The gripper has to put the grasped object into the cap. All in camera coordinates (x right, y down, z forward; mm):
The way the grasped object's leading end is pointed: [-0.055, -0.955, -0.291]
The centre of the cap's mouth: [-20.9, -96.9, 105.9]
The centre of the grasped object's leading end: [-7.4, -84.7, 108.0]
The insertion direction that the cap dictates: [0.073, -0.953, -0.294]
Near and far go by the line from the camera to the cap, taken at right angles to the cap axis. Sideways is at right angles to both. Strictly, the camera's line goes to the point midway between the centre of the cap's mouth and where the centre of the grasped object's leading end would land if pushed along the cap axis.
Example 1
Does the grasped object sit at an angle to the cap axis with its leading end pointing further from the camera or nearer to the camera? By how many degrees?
1 deg further
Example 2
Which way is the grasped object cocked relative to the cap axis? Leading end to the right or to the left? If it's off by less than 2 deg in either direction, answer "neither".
left
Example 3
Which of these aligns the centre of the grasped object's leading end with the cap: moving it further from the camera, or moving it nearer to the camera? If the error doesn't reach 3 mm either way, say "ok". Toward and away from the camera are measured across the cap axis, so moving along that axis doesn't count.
further
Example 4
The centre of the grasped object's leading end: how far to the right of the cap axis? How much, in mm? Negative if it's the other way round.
13.9
